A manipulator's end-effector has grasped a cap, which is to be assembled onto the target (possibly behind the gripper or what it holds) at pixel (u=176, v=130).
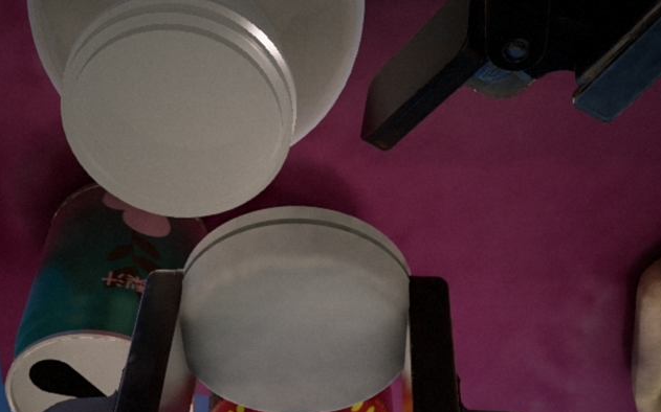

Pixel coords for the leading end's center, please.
[297, 294]
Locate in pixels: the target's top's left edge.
[67, 120]
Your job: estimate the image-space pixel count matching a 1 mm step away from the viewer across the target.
5.3
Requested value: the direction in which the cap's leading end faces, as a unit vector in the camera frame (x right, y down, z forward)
[-0.02, -0.74, 0.67]
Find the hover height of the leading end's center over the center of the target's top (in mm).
16.2 mm
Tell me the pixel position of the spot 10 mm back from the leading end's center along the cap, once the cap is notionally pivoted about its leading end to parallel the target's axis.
[297, 334]
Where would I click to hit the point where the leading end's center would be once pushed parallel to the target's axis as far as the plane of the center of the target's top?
[296, 237]
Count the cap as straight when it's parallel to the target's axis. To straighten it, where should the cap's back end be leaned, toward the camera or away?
It should be leaned toward the camera.
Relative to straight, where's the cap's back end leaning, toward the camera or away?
It's leaning away from the camera.
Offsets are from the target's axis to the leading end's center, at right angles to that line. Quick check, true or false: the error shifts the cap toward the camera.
False
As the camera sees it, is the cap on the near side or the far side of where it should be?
the far side
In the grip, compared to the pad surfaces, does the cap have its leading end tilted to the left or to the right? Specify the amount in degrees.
left, 2.4°
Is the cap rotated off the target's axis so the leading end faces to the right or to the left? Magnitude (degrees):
right, 0.2°
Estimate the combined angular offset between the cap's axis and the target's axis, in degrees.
5.8°
